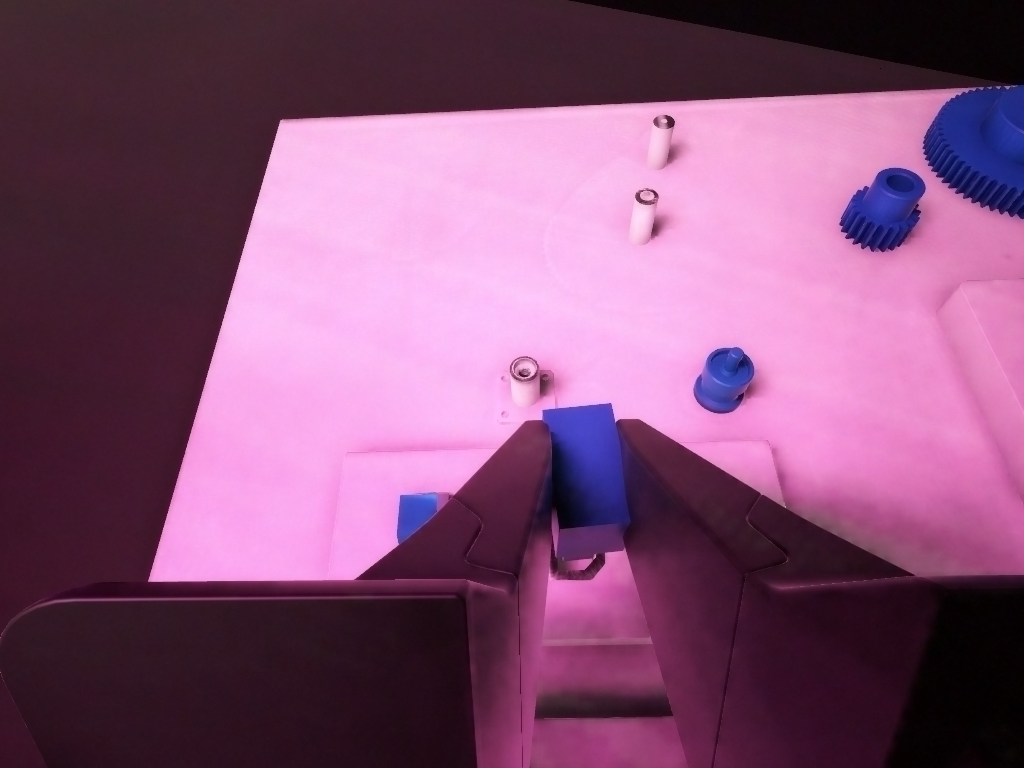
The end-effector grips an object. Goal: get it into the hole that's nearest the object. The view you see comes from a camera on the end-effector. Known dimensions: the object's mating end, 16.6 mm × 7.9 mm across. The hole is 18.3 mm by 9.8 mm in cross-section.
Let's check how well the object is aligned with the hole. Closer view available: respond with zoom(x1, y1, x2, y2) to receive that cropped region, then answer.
zoom(490, 390, 800, 700)
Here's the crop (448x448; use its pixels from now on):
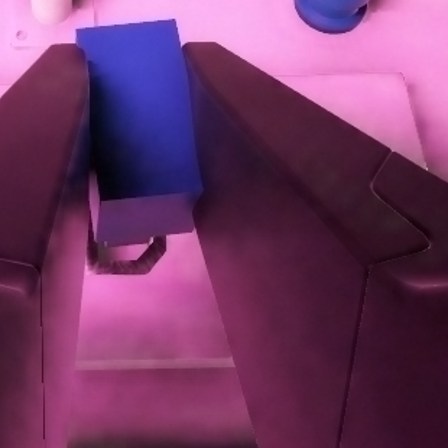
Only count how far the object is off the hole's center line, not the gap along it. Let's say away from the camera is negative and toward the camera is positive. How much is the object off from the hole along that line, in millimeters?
+7.6 mm
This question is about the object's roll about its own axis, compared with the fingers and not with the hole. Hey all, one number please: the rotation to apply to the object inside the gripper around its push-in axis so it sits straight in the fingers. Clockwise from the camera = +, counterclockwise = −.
5.5°
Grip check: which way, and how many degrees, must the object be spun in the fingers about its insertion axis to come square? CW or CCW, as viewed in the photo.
CW 5.5°
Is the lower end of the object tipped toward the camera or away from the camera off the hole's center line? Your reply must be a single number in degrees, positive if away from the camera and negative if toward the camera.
-0.5
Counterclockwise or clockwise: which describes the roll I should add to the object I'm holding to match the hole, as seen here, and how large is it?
Clockwise, 4.9°.
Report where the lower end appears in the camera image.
(125, 184)
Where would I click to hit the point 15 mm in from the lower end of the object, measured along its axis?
(132, 143)
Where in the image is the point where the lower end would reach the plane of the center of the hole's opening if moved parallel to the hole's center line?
(116, 250)
